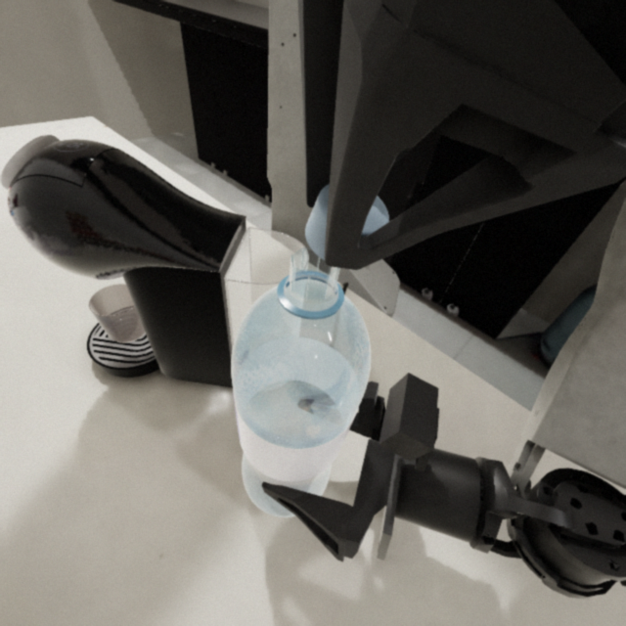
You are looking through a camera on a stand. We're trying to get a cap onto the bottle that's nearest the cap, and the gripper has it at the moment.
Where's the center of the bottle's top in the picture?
(315, 261)

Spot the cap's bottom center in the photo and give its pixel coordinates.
(339, 238)

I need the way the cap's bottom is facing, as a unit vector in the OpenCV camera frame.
[-0.27, 0.48, 0.83]

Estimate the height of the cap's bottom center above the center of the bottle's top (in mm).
15

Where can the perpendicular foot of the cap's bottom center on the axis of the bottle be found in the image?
(319, 231)

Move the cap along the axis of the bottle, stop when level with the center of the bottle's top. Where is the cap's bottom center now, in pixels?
(333, 268)

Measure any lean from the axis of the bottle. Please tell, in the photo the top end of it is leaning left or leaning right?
right

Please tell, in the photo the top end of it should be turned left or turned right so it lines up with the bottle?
left

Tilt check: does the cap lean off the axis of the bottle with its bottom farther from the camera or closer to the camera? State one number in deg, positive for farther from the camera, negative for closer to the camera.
12

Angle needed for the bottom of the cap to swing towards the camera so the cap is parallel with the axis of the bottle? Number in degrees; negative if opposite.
12

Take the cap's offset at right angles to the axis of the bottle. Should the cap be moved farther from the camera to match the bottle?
Yes

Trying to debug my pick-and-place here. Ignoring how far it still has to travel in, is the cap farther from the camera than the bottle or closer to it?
Closer

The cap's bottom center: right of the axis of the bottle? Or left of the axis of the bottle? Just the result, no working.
Right
